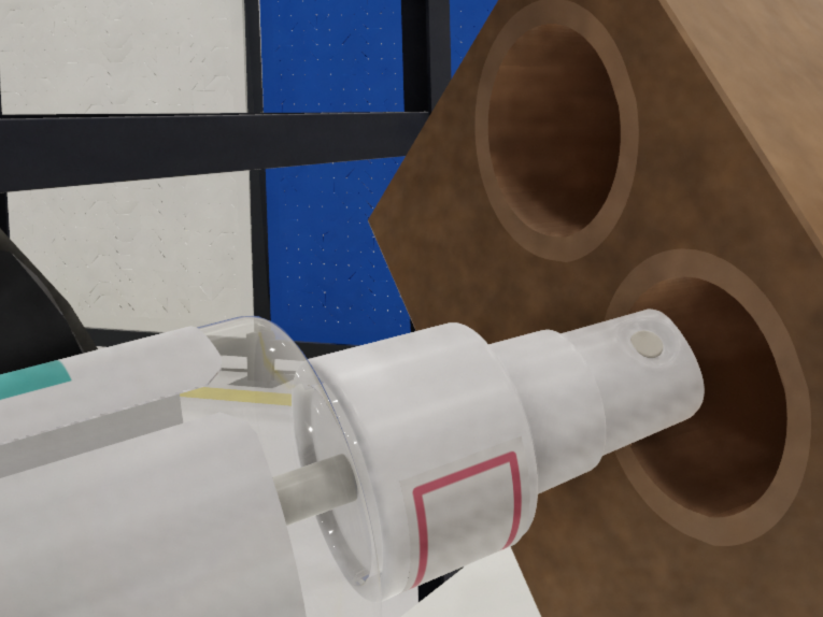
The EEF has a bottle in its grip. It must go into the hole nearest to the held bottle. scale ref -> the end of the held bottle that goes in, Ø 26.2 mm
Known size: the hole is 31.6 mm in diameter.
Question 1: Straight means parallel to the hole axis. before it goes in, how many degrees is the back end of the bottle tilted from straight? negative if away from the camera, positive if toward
-10°
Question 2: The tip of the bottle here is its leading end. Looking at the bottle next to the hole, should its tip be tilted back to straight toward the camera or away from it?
Its tip should be tilted back away from the camera.
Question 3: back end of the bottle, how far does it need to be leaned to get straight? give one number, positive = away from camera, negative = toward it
-10°
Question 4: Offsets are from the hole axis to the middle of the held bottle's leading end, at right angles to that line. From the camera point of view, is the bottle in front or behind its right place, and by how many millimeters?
In front, 2 mm
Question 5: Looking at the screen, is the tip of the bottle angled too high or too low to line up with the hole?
Too high
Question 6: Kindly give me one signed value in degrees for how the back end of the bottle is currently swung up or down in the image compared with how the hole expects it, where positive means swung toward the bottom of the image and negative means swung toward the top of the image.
+6°
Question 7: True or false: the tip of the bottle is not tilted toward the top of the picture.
False
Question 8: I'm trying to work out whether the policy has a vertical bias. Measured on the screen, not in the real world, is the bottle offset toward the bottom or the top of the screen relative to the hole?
Top
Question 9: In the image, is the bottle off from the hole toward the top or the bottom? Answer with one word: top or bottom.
top
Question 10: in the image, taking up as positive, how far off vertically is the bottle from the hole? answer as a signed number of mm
+5 mm
